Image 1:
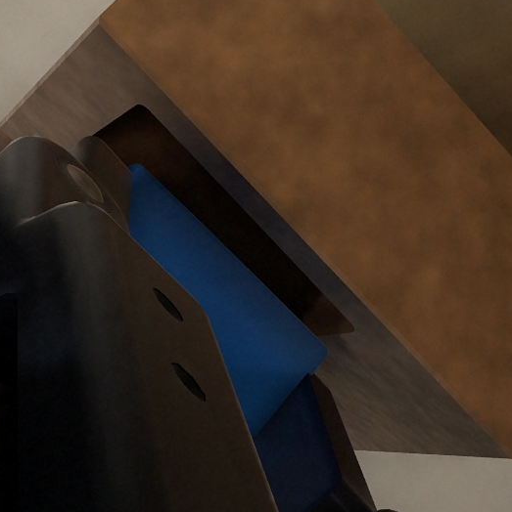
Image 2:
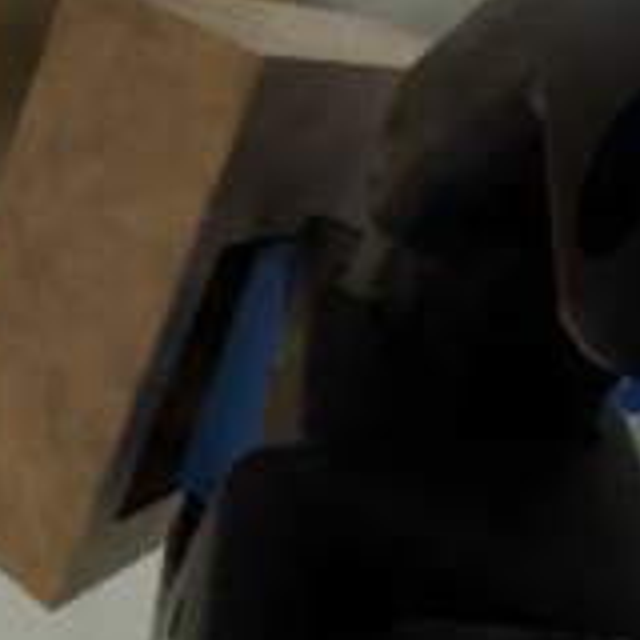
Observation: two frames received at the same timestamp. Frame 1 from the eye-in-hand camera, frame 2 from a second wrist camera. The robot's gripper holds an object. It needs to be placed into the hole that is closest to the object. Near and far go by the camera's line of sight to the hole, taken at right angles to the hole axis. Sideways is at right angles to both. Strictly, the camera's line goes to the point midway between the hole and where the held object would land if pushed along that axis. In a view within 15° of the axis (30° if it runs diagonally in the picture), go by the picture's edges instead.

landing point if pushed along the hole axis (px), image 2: [236, 343]
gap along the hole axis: 2 mm
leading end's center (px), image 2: [251, 352]
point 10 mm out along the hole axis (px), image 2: [278, 414]
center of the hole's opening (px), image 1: [216, 232]
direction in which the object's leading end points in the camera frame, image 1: [0.61, -0.68, 0.41]
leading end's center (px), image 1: [212, 268]
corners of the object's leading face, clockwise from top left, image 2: [254, 246], [329, 226], [247, 443], [168, 484]
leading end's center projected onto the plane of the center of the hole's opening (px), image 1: [224, 255]
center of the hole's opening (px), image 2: [212, 372]
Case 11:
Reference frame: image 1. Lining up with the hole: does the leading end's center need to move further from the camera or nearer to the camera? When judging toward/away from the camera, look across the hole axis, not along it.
nearer
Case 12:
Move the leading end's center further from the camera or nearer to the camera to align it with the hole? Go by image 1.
nearer
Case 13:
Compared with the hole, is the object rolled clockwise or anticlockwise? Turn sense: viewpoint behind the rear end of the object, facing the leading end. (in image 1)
anticlockwise
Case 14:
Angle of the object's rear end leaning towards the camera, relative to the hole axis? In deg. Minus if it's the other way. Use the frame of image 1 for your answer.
3.5
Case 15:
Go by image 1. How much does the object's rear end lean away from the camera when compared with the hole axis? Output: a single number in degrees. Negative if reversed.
-3.5
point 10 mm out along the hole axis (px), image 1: [164, 290]
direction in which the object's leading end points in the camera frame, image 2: [-0.77, -0.40, 0.50]
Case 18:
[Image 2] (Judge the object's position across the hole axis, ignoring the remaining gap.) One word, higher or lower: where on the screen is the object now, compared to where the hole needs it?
higher
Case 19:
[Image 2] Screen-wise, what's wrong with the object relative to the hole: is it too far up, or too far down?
It's too far up on the screen.
